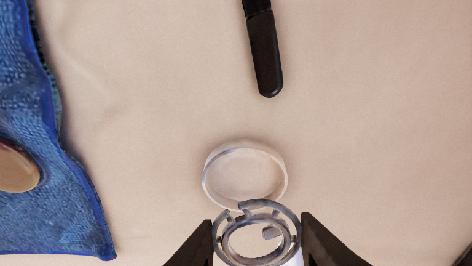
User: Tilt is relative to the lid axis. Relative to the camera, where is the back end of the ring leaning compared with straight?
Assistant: Toward the camera
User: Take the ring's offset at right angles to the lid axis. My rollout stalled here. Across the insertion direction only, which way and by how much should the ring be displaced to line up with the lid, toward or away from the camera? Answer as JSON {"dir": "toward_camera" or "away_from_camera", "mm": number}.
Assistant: {"dir": "away_from_camera", "mm": 5.4}
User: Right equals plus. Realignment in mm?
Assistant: -4.0 mm
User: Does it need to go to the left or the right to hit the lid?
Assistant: left
